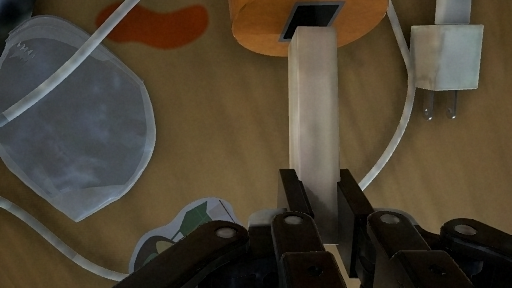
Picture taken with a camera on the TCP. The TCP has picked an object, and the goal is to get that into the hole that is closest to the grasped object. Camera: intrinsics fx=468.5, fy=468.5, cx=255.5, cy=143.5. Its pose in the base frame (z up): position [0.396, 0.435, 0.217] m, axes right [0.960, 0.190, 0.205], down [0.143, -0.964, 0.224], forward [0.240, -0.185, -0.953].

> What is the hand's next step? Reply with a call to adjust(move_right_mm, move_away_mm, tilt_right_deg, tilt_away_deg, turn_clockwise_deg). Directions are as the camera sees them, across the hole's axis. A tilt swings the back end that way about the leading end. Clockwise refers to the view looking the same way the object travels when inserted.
adjust(0.5, 3.5, 8, -7, 6)
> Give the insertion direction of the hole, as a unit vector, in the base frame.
[-0.19, 0.86, -0.47]
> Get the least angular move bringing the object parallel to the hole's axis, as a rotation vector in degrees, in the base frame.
[-9, 0, 5]
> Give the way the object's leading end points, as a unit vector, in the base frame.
[-0.12, 0.94, -0.33]
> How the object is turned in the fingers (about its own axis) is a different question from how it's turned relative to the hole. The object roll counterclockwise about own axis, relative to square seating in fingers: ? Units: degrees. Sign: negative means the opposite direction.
-0.7
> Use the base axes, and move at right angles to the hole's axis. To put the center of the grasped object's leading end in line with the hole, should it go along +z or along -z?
-z
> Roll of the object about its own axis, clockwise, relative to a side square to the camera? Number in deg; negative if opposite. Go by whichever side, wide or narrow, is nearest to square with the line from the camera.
10.9
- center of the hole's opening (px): [309, 22]
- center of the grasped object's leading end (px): [310, 37]
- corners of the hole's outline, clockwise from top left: [298, 5], [339, 4], [319, 37], [282, 39]
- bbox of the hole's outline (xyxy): [282, 4, 339, 39]
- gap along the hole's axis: 7.7 mm
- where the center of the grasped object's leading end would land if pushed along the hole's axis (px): [307, 18]
